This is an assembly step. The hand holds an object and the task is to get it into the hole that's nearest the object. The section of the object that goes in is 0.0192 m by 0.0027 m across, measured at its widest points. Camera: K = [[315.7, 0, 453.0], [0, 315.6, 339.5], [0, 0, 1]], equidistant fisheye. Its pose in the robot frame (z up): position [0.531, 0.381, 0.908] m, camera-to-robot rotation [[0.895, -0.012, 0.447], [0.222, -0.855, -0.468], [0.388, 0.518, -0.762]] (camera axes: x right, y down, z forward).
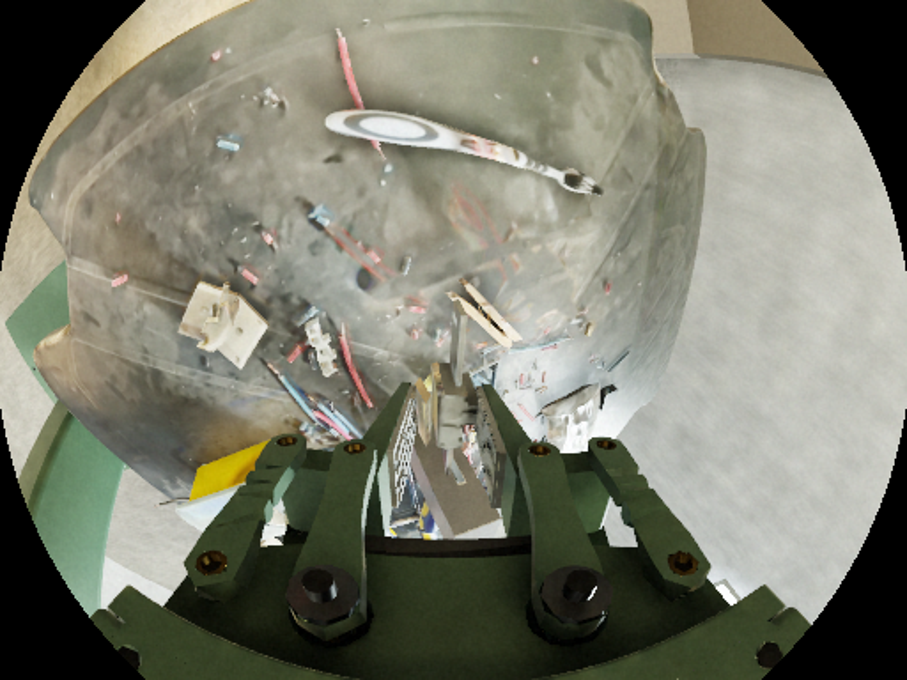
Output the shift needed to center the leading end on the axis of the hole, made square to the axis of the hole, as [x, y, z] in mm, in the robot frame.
[10.6, 1.9, -7.6]

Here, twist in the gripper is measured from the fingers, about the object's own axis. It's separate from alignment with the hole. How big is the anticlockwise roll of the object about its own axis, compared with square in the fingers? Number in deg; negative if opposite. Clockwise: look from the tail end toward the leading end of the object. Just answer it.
9

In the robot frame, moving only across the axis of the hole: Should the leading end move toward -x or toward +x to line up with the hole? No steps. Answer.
+x

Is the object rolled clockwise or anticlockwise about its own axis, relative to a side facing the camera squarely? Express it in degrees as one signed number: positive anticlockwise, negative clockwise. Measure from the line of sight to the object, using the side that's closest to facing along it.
12

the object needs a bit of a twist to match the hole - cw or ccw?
ccw

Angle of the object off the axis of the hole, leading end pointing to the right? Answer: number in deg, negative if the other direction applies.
1

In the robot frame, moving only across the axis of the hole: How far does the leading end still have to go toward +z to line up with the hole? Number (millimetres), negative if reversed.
-7.6

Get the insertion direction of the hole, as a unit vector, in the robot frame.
[0.18, -0.98, 0.00]

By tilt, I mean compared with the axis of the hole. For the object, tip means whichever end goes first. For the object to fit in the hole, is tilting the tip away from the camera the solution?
Yes

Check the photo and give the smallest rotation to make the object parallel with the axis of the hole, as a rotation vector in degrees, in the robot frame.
[5, 1, 2]

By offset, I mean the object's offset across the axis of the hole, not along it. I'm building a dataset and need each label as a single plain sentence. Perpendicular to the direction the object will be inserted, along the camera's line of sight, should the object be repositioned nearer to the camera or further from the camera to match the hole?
It should be repositioned further from the camera.

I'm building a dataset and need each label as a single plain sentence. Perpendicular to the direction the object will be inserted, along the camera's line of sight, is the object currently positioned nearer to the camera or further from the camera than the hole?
It is positioned nearer to the camera.

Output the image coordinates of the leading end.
[445, 463]

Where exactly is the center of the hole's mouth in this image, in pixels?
[454, 469]

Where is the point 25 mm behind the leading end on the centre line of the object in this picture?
[447, 434]

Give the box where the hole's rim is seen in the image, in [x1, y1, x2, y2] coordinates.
[445, 456, 465, 483]

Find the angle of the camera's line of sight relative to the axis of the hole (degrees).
34

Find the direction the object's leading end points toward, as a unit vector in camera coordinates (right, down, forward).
[-0.06, 0.89, 0.45]

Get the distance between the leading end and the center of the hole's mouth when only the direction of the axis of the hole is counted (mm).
23.0

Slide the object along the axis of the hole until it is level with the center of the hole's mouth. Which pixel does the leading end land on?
[444, 483]

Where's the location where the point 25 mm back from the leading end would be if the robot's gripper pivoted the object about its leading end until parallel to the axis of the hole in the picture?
[447, 437]
